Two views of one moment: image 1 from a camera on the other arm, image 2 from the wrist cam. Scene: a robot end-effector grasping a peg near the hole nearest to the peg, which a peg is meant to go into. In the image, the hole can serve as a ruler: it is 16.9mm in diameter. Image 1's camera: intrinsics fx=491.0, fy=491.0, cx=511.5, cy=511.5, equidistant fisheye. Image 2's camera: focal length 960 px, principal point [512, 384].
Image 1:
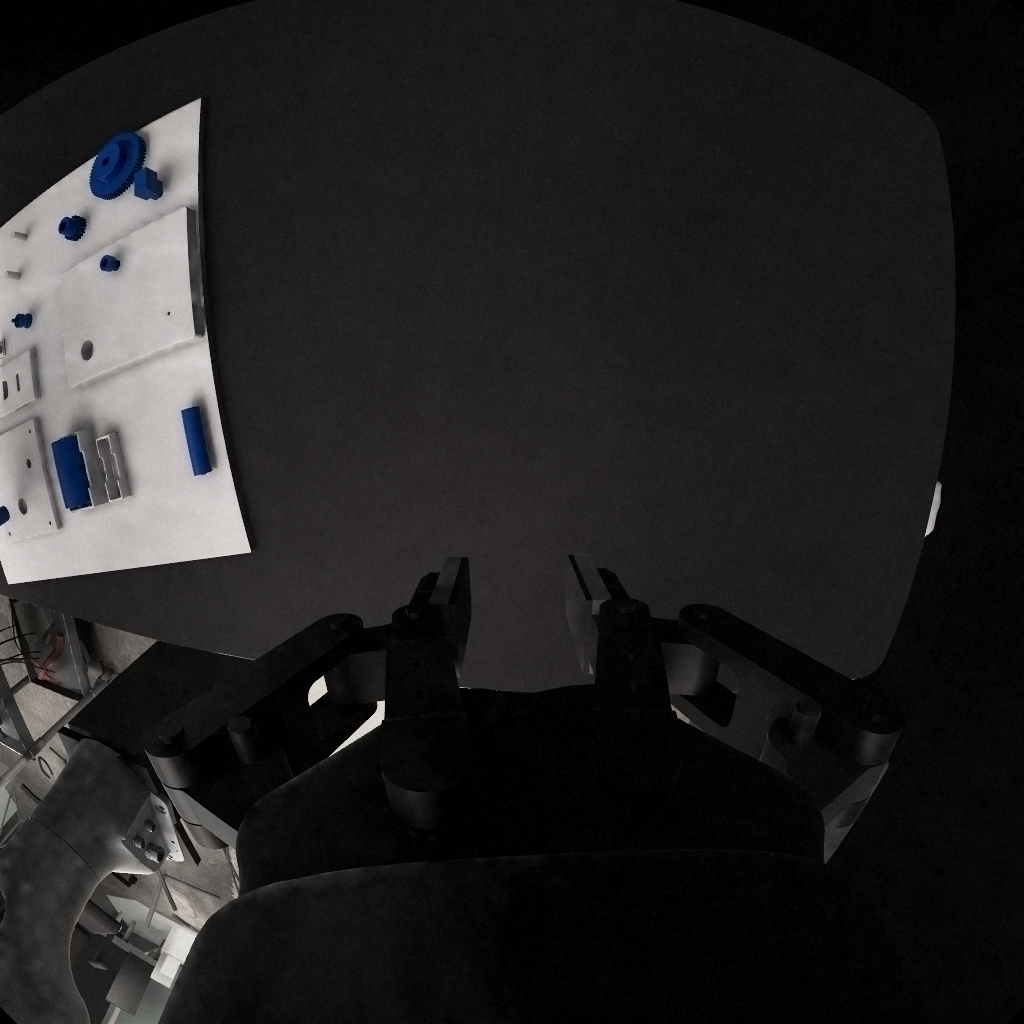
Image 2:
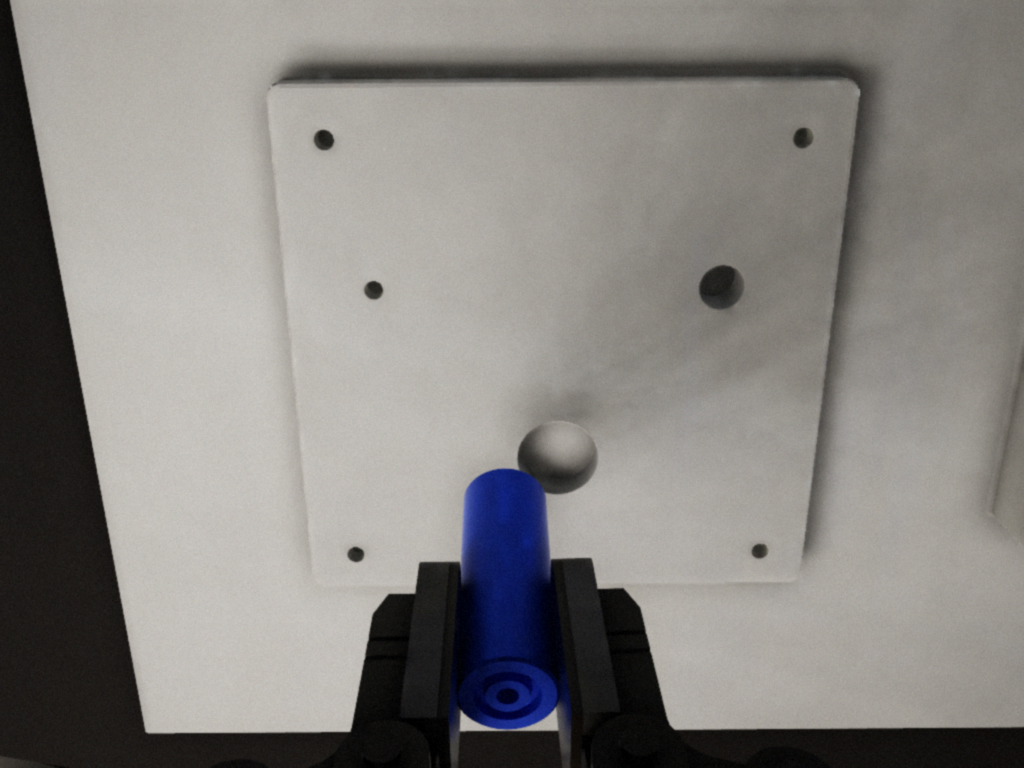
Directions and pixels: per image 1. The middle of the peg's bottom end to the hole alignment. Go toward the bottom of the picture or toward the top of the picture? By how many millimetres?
0.2 mm up

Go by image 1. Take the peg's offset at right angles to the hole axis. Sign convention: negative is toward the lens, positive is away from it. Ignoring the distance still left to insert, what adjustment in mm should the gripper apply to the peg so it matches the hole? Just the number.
-11.4
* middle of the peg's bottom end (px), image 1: [5, 513]
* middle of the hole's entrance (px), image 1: [22, 506]
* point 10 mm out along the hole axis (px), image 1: [15, 508]
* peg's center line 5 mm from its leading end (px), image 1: [2, 515]
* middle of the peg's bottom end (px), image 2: [504, 500]
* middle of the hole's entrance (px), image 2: [558, 458]
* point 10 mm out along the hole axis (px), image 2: [560, 479]
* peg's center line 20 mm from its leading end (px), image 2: [505, 569]
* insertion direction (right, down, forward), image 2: [0.00, -0.37, 0.93]
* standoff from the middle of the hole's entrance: 17.7 mm
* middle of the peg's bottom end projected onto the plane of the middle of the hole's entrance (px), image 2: [505, 460]
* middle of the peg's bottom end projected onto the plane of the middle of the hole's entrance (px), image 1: [17, 508]

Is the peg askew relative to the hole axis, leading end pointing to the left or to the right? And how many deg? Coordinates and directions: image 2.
0°
